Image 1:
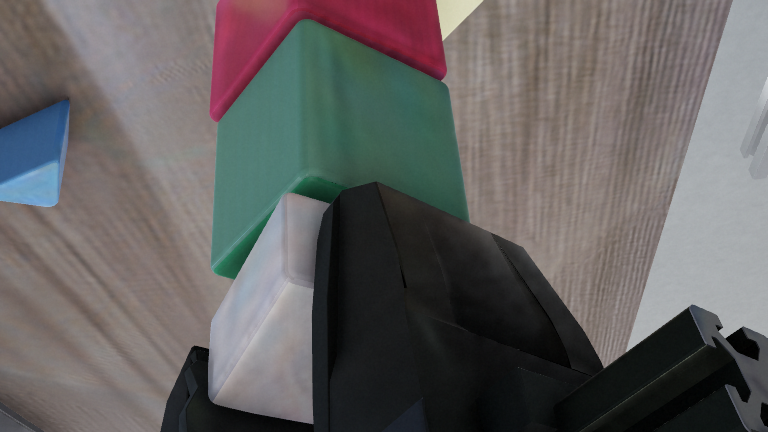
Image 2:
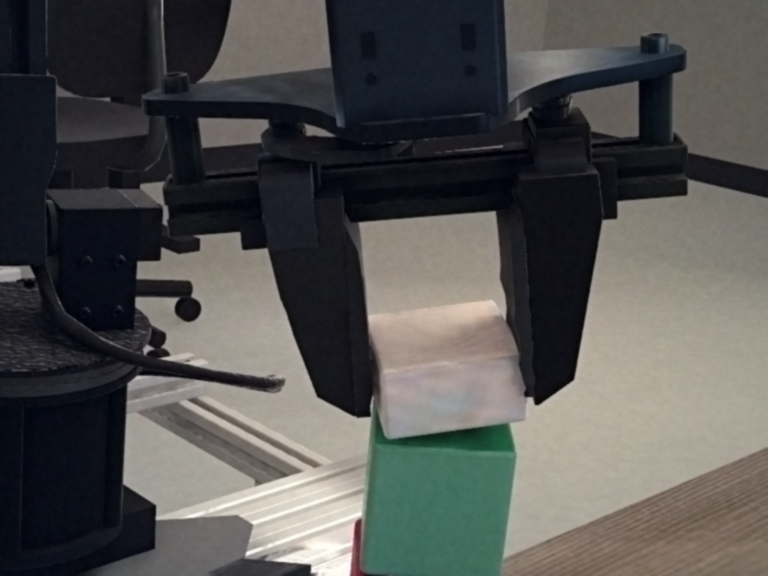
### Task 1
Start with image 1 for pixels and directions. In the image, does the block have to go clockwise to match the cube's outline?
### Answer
Yes.
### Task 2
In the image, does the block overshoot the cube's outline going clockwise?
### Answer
No.
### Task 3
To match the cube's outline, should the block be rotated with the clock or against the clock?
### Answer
with
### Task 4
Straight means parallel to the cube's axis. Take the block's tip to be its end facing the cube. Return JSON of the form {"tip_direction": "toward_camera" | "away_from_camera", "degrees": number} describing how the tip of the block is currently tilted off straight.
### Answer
{"tip_direction": "away_from_camera", "degrees": 11}
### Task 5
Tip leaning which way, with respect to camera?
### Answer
Away from the camera.
